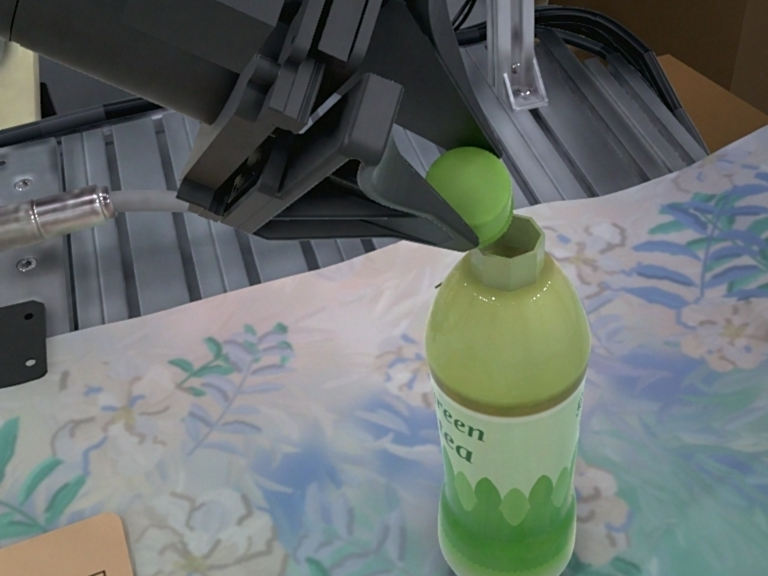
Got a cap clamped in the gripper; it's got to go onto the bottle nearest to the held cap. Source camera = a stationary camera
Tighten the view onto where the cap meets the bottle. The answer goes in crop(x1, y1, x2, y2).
crop(320, 70, 590, 340)
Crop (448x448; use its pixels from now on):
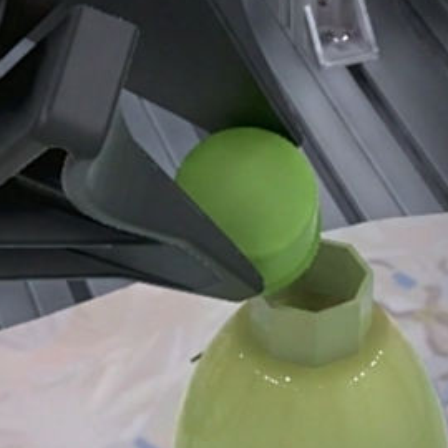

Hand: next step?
Swing the cap's top 28.3° away from the viewer, pivoting on its leading end. Move the cap 14.3 mm to the right and 4.5 mm toward the viewer. Then guide it straight on.
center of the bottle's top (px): x=311, y=275
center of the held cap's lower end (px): x=244, y=226
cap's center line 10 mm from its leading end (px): x=243, y=208
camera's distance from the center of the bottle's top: 36.9 cm
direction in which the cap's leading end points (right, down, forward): [0.08, 0.29, 0.95]
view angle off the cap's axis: 21.3°
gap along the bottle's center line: 10.5 mm
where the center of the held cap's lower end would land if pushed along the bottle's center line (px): x=245, y=262
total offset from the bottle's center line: 15.0 mm
